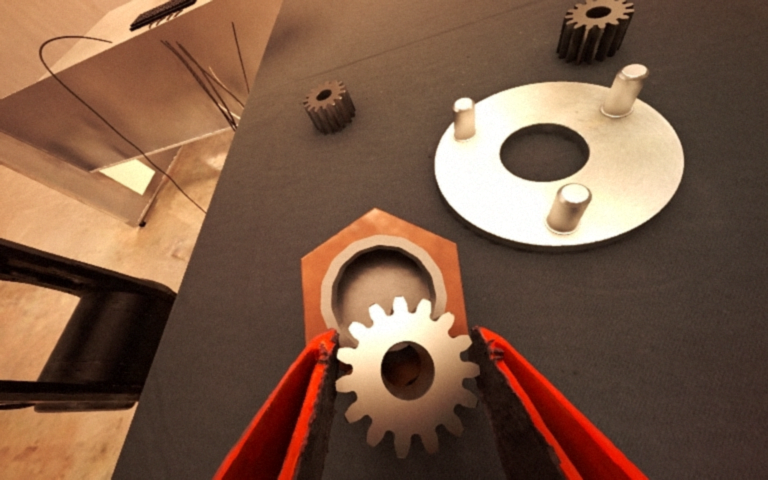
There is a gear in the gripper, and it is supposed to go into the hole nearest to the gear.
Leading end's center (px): [401, 364]
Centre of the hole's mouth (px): [383, 297]
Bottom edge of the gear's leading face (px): [402, 431]
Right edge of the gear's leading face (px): [457, 364]
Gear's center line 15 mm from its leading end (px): [404, 367]
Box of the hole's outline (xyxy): [331, 245, 436, 351]
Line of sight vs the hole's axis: 4 deg
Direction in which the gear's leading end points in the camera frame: [-0.02, 0.35, 0.94]
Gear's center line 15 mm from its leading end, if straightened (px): [404, 378]
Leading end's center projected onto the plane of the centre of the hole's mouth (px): [399, 358]

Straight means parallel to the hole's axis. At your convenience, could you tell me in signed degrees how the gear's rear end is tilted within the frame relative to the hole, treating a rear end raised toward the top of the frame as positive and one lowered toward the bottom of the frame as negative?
+13°

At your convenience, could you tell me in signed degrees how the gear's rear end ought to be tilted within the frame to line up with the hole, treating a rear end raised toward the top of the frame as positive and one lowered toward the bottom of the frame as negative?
-13°

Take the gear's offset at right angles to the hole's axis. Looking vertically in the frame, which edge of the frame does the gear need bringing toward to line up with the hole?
The top edge

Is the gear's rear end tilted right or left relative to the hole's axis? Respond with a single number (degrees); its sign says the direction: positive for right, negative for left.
0

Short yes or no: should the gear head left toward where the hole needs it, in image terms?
Yes

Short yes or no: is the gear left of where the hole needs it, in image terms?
No
